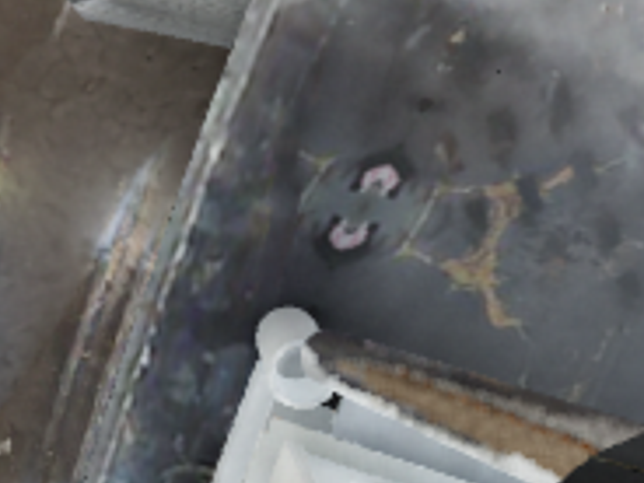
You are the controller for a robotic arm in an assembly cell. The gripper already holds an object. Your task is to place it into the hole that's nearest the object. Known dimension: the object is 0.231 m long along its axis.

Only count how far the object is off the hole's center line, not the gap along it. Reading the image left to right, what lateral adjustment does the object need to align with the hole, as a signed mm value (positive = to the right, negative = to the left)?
-7 mm

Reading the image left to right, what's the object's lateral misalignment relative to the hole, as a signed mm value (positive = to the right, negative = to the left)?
+7 mm

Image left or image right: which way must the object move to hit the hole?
Image left

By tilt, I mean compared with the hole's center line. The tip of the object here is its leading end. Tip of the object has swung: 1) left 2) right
1

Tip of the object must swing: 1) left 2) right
2

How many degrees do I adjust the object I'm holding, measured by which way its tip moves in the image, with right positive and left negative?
10°

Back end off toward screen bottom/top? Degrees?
Toward screen top, 5°

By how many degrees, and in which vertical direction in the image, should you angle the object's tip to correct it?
5° up

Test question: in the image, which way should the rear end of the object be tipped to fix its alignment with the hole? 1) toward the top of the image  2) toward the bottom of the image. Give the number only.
2

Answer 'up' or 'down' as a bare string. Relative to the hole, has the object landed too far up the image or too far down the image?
up
